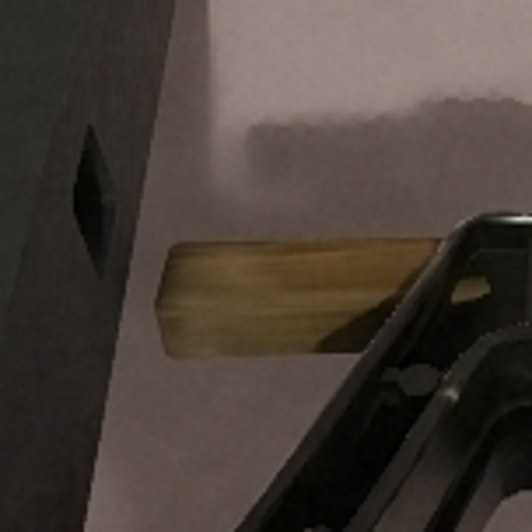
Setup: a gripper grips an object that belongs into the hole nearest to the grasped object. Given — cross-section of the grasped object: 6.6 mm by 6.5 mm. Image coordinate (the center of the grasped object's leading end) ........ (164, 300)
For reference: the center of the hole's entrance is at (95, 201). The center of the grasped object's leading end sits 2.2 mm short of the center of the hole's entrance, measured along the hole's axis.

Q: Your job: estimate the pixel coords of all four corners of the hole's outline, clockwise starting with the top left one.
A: (89, 117), (118, 199), (101, 287), (70, 203)
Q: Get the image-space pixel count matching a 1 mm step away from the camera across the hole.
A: 4.1
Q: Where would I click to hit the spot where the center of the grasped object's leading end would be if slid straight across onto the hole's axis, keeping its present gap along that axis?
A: (126, 196)
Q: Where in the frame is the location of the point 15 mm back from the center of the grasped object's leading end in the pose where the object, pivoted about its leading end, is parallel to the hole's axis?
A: (360, 270)
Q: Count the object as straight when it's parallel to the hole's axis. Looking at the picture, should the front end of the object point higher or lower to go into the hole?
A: lower
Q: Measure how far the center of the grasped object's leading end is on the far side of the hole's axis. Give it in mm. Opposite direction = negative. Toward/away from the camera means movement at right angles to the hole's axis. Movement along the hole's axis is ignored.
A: 8.9
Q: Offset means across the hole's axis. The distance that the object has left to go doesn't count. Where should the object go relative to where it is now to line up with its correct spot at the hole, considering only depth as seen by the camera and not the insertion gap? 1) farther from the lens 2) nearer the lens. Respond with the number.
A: 2
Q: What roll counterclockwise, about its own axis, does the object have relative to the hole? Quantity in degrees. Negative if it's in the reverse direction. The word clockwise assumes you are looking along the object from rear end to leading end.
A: 0.0
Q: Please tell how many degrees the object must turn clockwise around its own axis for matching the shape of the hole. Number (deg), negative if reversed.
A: 0.0
